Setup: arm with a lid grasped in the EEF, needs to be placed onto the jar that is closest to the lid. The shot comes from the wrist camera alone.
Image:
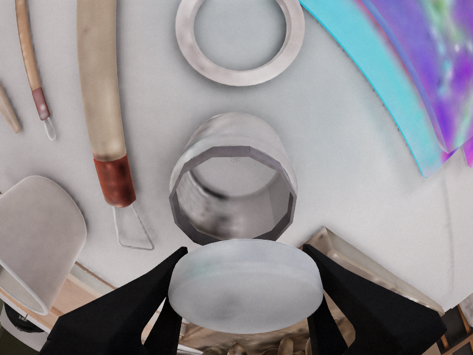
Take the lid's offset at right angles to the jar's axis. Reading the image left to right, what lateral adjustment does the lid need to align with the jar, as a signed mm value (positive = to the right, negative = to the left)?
-5.8 mm
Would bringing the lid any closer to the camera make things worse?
No
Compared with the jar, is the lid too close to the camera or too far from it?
Too far
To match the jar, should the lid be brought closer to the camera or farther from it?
Closer
